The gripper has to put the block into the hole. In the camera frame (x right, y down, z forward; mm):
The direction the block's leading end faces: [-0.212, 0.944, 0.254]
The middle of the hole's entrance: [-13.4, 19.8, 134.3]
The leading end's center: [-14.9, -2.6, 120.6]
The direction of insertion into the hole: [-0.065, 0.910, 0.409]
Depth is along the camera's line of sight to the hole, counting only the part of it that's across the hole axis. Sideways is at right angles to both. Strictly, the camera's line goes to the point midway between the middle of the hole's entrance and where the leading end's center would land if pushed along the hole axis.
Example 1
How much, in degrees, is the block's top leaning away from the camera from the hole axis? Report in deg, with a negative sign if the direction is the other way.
8
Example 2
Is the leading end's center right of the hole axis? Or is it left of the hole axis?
Left
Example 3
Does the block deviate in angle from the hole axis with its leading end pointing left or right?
Left
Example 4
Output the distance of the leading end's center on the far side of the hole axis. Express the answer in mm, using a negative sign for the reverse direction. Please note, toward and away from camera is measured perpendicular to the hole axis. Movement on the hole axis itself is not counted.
-3.0
